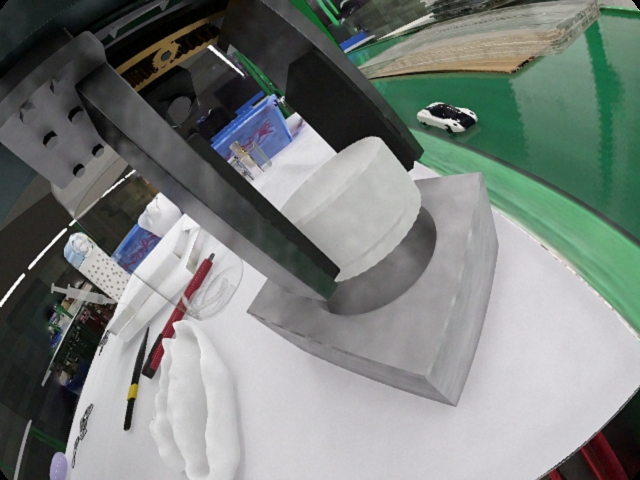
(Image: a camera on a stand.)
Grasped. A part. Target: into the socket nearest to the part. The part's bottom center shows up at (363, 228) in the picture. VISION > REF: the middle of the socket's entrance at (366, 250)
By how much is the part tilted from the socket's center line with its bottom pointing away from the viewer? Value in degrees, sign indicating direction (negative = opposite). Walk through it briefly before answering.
Bottom at (363, 228)
10 mm back along its center line: (341, 203)
If it were straight, that would be at (345, 203)
The difference has a component of 3.3 px away from the viewer
At about 1.78 px/mm, that's 3.3 / 1.78 = 1.9 mm
Its top leans asin(1.9 / 10) = 11° that way, so its bottom points toward the viewer
Final answer: -11
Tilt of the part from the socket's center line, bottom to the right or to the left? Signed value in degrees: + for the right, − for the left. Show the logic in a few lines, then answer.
Bottom at (363, 228)
10 mm back along its center line: (341, 203)
If it were straight, that would be at (345, 203)
The difference has a component of 3.3 px to the left
At about 3.71 px/mm, that's 3.3 / 3.71 = 0.9 mm
Its top leans asin(0.9 / 10) = 5° that way, so its bottom points to the right
Final answer: 5
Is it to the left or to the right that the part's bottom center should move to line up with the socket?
Left
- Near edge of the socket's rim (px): (398, 297)
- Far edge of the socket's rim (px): (344, 218)
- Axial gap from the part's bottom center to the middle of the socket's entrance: 5.4 mm
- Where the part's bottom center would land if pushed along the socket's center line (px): (372, 241)
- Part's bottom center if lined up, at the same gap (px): (357, 238)
